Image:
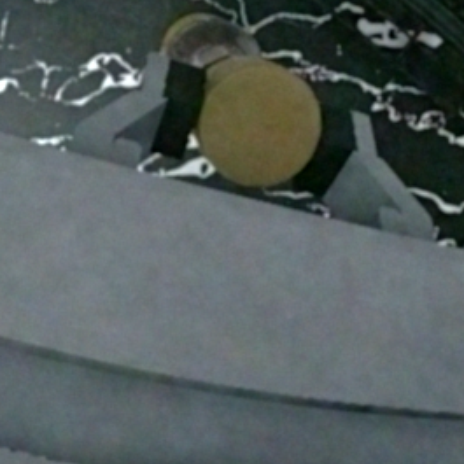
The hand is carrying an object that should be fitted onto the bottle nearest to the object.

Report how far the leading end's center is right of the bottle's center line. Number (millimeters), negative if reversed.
+2

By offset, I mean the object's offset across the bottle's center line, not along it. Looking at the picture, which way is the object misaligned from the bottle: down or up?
Down

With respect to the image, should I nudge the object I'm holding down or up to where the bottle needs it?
up

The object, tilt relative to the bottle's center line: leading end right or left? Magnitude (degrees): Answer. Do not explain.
Left, 3°

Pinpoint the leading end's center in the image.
(242, 110)

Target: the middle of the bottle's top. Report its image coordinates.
(226, 89)

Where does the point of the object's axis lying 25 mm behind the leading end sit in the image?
(260, 126)

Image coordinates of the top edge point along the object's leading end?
(241, 55)

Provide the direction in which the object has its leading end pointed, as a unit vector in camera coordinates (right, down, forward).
[-0.17, -0.15, 0.97]

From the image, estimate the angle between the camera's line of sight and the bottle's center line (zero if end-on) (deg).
9°

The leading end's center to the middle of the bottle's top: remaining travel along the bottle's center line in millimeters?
Hard to tell when looking along the axis: about 19 to 39 mm. A side view would settle it.

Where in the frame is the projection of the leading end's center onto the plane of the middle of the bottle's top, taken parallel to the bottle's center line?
(232, 96)
